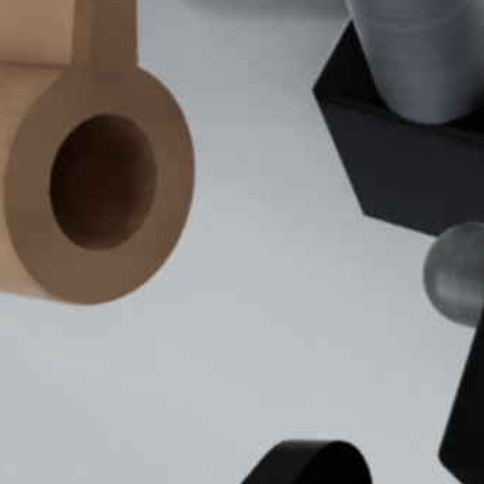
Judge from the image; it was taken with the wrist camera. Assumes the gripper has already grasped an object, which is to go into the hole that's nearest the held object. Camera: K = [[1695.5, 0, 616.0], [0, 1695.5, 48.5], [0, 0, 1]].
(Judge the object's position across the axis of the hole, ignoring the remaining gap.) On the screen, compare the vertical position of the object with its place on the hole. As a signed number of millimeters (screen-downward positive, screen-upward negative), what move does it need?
-3.0 mm

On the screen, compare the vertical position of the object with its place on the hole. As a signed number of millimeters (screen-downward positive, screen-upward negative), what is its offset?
+3.0 mm

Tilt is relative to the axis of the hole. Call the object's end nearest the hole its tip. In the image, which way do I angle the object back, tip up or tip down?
Tip down

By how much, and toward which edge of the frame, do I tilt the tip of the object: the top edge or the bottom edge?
5° toward the bottom edge

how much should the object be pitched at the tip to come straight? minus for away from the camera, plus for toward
+2°

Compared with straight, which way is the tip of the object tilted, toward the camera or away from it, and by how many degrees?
Away from the camera, 2°

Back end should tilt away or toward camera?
away
